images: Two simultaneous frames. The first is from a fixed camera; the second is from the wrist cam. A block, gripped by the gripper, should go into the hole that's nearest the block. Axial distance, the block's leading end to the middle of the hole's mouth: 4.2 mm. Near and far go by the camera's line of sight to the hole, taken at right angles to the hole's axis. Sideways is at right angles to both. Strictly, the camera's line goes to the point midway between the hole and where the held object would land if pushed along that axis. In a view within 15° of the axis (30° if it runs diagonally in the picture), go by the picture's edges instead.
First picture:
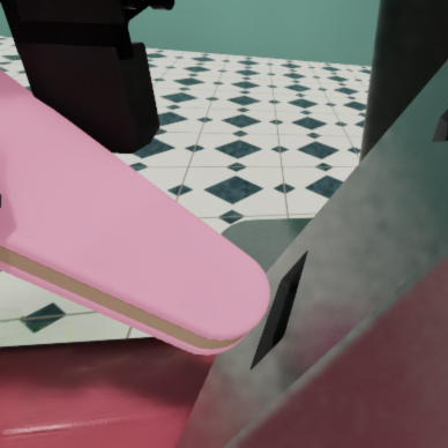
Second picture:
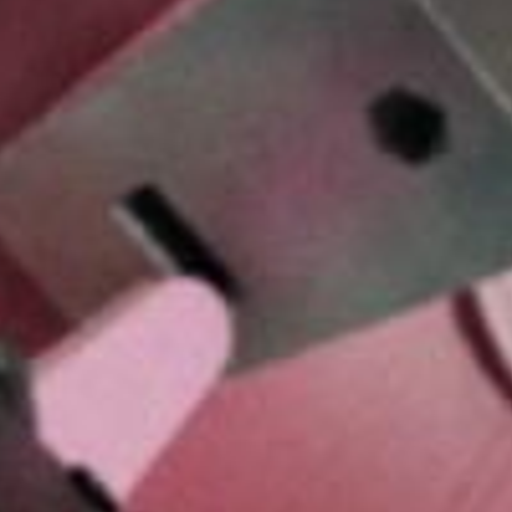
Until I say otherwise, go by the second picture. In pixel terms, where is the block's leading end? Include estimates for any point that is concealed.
(203, 302)

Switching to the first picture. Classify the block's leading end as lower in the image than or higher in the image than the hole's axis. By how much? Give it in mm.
lower, 5.2 mm

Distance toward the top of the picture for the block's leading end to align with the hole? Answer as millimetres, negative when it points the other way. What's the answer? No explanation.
5.2

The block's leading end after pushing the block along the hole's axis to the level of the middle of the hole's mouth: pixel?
(275, 332)

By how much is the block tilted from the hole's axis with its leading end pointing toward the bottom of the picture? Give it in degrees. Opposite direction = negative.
3

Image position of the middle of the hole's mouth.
(281, 303)

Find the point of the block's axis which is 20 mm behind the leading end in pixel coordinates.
(161, 264)

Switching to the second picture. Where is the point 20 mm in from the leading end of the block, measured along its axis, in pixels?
(127, 377)

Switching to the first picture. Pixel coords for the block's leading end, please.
(256, 322)

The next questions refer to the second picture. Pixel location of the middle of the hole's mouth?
(178, 251)

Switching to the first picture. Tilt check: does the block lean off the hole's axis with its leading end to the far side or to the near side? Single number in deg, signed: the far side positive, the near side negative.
-4

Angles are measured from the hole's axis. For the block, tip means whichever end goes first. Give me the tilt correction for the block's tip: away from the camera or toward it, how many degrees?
Away from the camera, 4°

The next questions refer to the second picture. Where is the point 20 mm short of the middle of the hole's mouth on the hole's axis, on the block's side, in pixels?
(109, 330)

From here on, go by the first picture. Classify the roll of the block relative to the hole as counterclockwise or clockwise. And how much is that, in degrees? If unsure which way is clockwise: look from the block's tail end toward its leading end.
clockwise, 9°

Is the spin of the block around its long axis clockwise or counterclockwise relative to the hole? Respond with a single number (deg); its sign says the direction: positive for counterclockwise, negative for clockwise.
-9

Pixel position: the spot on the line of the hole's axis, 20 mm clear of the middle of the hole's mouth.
(195, 256)

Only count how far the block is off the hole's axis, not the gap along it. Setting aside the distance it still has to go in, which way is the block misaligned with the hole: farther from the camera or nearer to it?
Nearer

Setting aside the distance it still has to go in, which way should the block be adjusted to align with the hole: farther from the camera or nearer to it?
Farther

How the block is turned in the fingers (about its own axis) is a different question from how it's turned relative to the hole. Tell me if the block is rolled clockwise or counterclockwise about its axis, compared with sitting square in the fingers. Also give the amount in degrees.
clockwise, 10°

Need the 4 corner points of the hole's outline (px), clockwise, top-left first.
(308, 248), (283, 337), (248, 372), (280, 280)

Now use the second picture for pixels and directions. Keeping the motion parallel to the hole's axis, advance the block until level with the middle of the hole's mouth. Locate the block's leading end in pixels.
(216, 286)

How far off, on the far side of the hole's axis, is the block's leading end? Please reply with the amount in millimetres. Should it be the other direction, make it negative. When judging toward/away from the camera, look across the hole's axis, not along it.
0.7

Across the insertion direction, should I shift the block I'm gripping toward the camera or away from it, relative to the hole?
I should shift it toward the camera.

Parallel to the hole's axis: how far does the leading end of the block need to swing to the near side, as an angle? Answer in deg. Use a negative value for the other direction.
1

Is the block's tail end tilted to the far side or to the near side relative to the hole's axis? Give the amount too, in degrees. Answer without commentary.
near side, 1°
